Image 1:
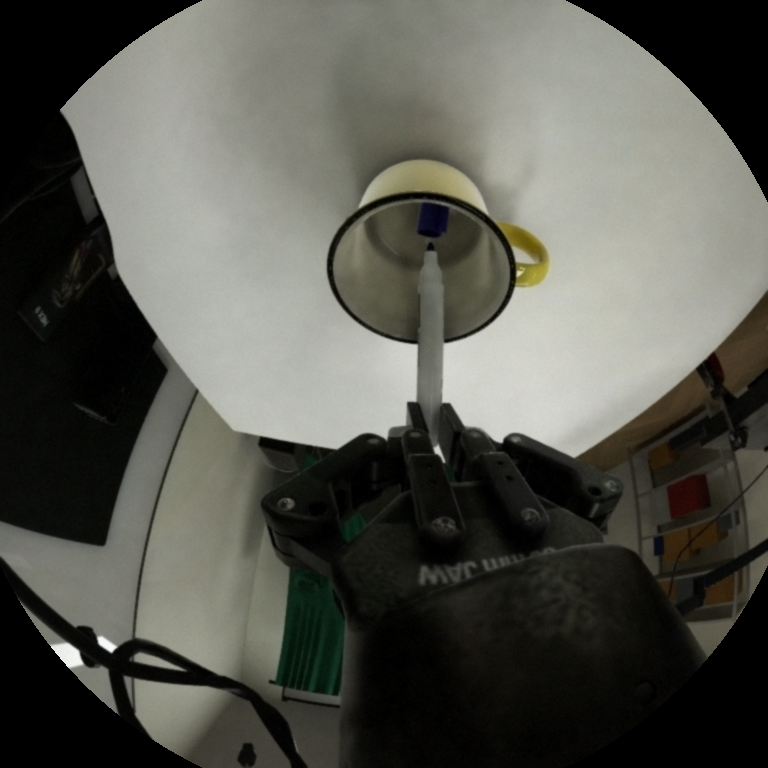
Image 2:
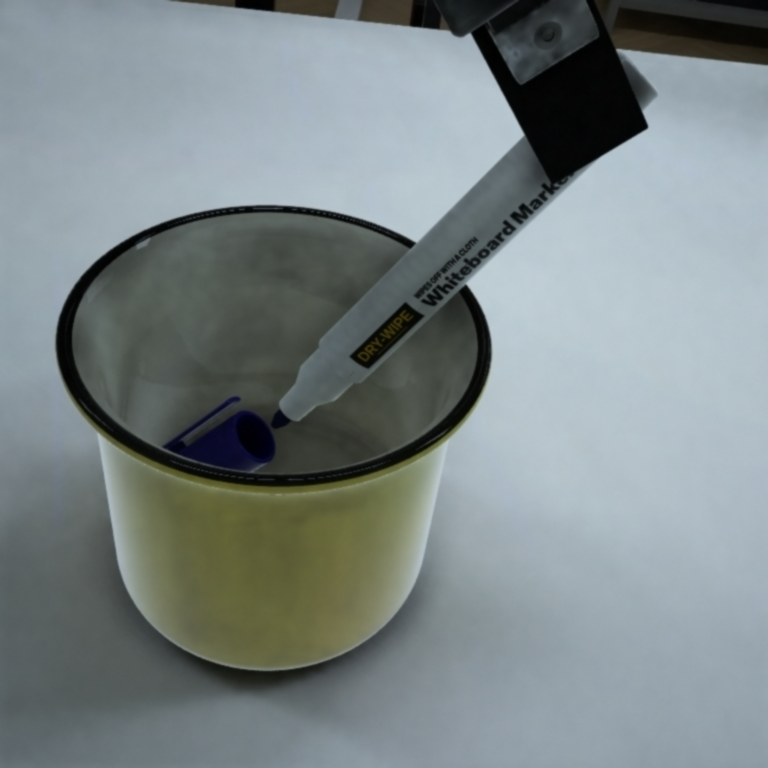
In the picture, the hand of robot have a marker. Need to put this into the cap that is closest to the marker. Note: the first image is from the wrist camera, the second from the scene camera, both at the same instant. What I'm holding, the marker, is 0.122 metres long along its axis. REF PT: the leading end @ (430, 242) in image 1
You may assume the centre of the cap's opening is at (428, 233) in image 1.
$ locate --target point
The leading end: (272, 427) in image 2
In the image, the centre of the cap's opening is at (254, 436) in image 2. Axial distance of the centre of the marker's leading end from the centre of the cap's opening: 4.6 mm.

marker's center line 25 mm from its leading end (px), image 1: (431, 280)
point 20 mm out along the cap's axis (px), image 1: (424, 264)
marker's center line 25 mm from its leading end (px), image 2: (332, 368)
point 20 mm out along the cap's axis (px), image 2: (309, 402)
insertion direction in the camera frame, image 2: [-0.76, 0.46, 0.45]
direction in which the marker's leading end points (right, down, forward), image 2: [-0.67, 0.61, 0.42]
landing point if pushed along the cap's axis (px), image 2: (260, 434)
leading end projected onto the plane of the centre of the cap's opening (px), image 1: (431, 235)
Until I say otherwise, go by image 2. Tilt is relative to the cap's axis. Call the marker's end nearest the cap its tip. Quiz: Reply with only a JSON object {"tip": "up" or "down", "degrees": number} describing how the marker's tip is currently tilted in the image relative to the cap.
{"tip": "down", "degrees": 10.4}
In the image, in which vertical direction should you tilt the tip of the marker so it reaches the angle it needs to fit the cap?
Up
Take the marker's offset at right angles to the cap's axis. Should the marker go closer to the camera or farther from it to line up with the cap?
Closer
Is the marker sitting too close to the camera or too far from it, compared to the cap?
Too far
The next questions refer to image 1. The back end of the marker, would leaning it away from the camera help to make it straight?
Yes
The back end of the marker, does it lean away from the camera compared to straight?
No
